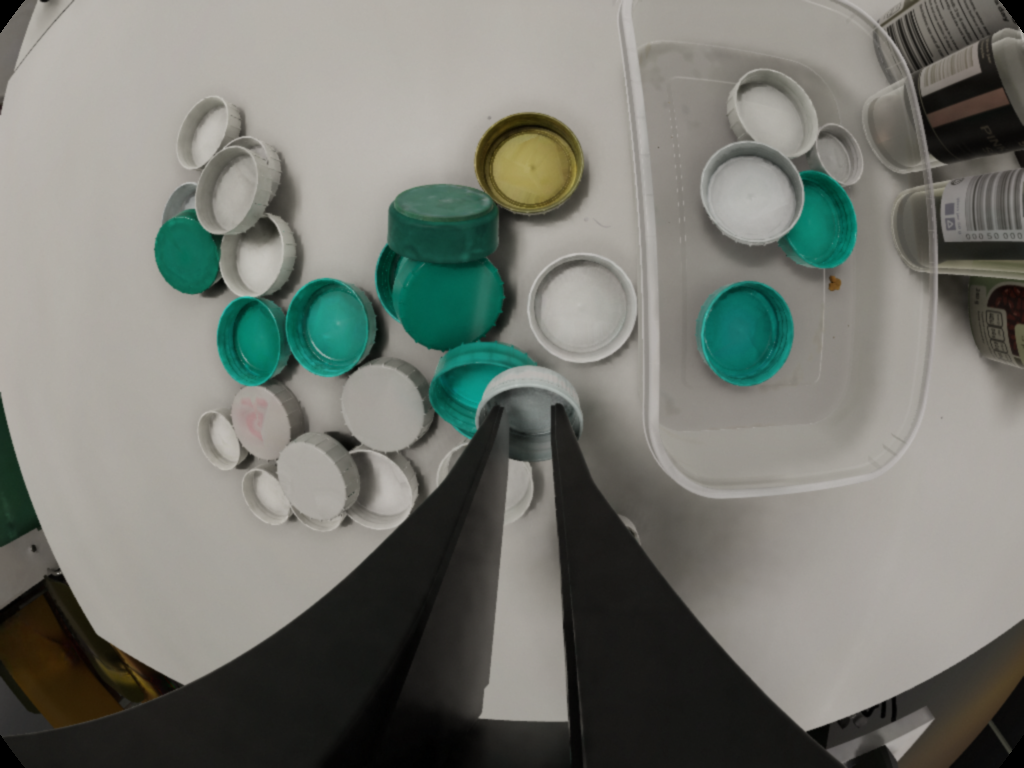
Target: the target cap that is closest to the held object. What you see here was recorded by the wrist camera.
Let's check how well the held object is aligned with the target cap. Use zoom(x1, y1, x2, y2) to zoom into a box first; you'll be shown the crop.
zoom(330, 140, 730, 540)
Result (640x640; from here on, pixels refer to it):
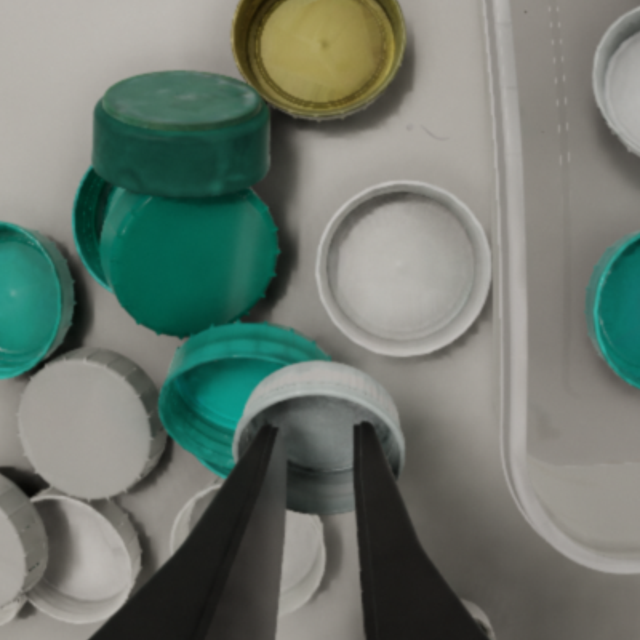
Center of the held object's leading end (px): [321, 417]
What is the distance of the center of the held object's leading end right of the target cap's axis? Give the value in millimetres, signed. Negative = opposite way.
+13.8
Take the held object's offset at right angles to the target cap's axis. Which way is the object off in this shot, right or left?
It's off to the right.
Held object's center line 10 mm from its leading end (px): [318, 458]
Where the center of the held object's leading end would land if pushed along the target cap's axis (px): [325, 340]
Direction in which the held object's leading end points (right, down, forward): [0.09, -0.63, 0.77]
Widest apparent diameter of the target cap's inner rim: 176 px
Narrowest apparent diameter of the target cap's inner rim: 107 px
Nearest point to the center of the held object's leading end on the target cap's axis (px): [239, 492]
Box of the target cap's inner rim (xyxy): [162, 360, 337, 469]
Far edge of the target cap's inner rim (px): [247, 469]
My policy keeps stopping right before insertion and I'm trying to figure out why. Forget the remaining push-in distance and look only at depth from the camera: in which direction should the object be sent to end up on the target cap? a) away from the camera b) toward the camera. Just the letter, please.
a
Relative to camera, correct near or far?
Far
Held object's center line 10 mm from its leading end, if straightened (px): [319, 466]
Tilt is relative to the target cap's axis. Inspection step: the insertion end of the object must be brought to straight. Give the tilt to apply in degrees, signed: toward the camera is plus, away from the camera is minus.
10.7°
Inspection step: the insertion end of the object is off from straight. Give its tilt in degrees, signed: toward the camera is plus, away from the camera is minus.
-10.7°
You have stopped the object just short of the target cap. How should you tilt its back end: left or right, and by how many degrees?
Right, 2.0°
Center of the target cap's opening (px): [249, 420]
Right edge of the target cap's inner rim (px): [338, 429]
